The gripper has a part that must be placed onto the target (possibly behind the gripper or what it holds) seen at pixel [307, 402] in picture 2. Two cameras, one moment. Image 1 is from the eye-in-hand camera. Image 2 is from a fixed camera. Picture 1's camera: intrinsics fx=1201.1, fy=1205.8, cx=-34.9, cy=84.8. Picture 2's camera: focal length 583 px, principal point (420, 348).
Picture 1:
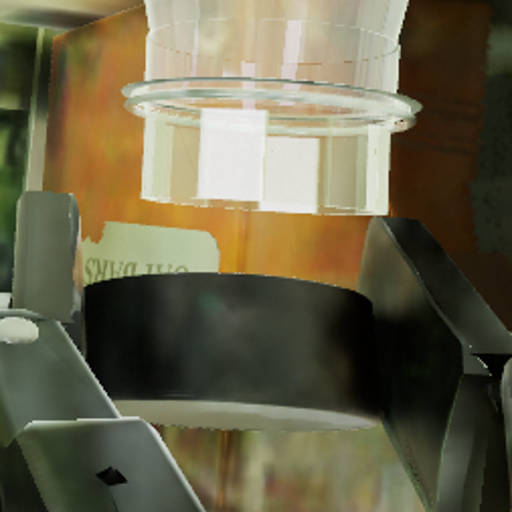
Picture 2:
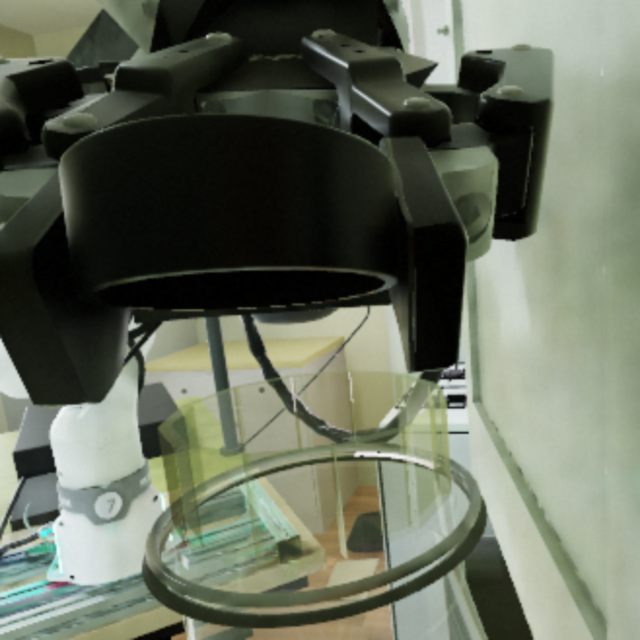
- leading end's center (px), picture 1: (220, 298)
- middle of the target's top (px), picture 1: (260, 207)
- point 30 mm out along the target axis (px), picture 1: (248, 428)
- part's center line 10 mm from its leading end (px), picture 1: (221, 376)
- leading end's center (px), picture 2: (249, 295)
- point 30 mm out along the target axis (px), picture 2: (275, 140)
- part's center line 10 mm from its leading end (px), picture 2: (244, 217)
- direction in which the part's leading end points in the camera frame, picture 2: [0.07, 1.00, -0.01]
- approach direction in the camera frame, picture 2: [0.08, 0.98, 0.20]
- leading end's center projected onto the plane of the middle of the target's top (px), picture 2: (262, 391)
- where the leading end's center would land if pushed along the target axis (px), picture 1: (226, 202)
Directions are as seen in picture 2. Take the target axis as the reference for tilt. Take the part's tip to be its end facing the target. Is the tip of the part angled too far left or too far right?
Too far left
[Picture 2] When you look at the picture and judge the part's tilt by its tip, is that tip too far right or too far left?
The tip is too far left.
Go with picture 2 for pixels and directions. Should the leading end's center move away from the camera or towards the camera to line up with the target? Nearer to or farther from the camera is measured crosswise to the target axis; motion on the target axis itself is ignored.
towards
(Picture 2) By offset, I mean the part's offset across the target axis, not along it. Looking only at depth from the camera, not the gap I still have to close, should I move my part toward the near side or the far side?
Toward the near side.
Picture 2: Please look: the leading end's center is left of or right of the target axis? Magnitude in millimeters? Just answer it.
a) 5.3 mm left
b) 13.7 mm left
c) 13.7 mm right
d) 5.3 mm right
a
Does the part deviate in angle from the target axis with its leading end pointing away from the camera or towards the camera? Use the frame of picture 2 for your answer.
towards
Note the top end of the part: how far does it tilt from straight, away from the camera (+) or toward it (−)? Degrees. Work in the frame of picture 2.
11.7°
